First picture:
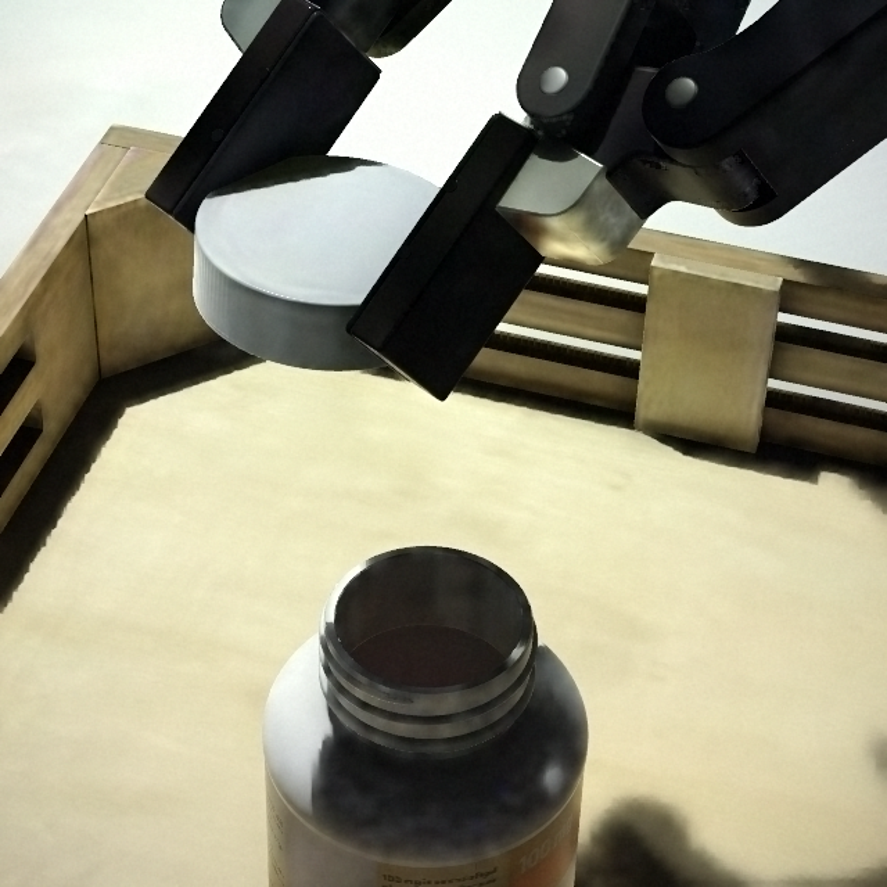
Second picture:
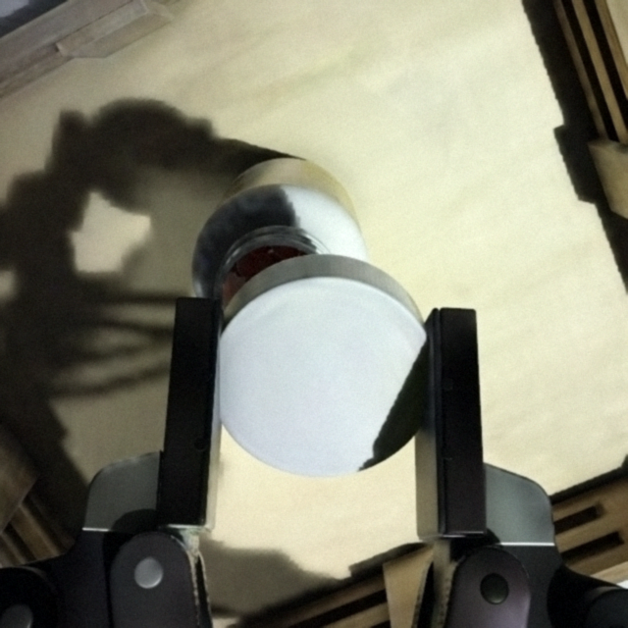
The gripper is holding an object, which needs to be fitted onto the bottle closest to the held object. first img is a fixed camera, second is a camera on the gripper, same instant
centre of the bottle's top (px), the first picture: (428, 617)
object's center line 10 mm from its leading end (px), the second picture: (323, 380)
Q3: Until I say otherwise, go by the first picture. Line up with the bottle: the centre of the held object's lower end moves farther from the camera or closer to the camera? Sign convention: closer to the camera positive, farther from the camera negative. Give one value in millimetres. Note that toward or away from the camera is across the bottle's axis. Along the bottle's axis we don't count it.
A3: 0
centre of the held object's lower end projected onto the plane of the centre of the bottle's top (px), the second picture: (318, 261)
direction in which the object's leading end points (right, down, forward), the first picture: [-0.07, 0.79, 0.61]
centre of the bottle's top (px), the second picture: (277, 299)
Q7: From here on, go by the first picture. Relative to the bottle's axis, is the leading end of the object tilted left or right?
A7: left
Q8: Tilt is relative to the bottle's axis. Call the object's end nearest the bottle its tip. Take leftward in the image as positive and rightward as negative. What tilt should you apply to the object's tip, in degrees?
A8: -3°
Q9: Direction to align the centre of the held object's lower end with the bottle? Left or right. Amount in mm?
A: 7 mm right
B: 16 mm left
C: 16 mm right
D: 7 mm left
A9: C
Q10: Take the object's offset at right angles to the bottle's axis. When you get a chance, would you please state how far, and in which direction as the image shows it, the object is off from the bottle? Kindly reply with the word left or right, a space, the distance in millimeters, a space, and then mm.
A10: left 16 mm
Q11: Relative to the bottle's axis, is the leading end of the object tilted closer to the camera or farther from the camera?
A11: closer
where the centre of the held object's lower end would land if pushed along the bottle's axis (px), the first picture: (332, 617)
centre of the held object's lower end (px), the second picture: (321, 354)
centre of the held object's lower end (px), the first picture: (329, 291)
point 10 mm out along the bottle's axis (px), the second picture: (275, 310)
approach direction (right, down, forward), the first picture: [-0.02, 0.75, 0.66]
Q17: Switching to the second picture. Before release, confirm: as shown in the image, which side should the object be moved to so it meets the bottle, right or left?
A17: Left
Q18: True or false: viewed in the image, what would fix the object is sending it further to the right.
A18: False
